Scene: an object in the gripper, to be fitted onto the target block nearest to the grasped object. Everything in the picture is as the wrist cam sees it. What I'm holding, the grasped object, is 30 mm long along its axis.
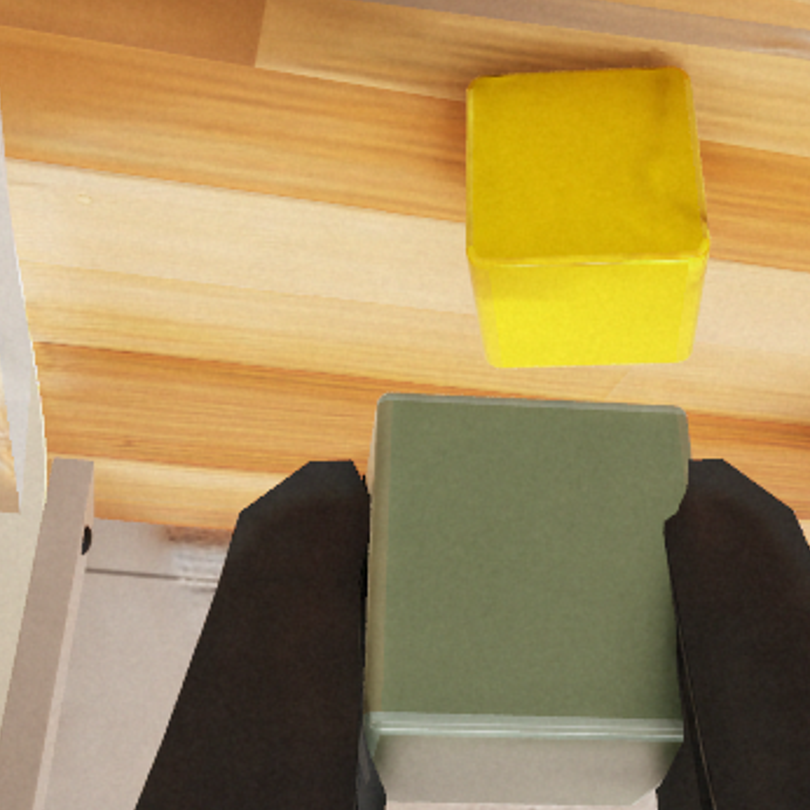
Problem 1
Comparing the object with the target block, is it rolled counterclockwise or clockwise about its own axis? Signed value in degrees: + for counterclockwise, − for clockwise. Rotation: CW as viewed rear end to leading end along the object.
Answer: -12
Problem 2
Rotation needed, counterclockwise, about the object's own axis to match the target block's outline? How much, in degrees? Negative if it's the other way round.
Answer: 12
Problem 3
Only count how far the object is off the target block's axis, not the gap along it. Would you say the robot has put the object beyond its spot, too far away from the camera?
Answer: No
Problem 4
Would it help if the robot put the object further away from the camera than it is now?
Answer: Yes
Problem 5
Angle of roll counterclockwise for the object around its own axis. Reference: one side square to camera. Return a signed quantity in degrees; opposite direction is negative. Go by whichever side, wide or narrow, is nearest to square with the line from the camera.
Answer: -10
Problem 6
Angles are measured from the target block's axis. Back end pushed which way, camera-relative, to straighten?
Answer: Away from the camera.
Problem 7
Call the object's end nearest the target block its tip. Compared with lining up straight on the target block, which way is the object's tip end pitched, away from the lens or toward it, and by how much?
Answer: Away from the lens, 4°
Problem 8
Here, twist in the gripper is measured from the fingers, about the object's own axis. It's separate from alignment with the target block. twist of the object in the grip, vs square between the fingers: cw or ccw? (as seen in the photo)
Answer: cw
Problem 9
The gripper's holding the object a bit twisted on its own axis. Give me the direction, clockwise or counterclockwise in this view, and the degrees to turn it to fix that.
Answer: Counterclockwise, 9°
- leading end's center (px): (511, 458)
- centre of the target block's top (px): (588, 319)
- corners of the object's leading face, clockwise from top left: (378, 381), (689, 400), (618, 519), (359, 506)
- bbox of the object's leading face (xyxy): [359, 381, 689, 519]
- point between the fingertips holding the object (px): (513, 523)
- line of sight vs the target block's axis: 63°
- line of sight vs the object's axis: 65°
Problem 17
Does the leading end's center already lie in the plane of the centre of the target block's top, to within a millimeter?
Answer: no
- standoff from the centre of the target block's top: 25.5 mm
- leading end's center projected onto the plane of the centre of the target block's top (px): (508, 245)
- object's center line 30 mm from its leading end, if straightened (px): (516, 776)
